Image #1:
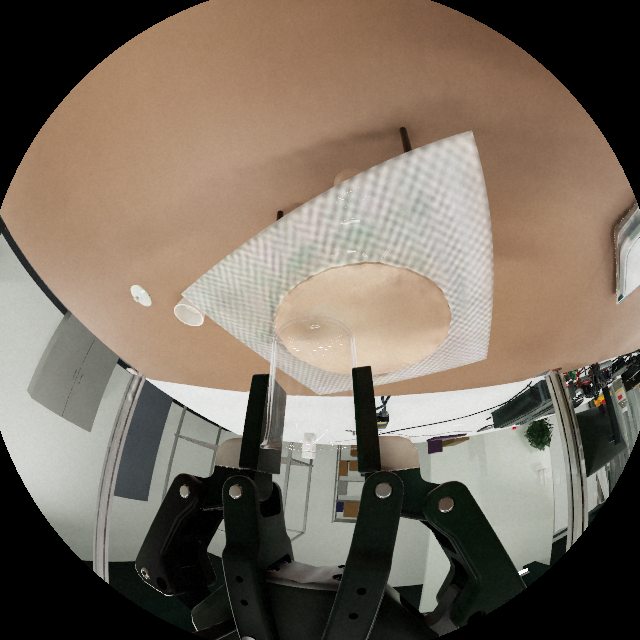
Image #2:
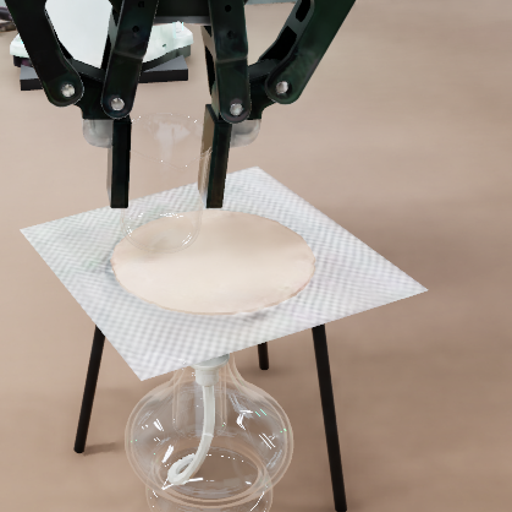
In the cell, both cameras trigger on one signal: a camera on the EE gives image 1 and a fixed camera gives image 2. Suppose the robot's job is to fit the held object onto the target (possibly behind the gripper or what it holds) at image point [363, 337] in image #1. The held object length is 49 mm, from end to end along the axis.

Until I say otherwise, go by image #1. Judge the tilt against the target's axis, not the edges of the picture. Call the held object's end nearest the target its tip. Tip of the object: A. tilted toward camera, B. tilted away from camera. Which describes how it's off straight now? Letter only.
A

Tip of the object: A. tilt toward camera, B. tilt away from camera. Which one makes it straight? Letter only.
B

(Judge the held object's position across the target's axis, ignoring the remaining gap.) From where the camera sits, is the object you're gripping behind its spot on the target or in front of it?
In front

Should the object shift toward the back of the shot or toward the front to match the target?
Toward the back

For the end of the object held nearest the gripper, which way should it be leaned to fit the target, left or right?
left

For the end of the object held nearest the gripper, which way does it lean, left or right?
right

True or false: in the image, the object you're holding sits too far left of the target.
True

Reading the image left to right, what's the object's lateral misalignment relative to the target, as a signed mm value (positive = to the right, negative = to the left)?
-23 mm

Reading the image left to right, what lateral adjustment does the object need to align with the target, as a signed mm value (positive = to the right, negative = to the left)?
+23 mm
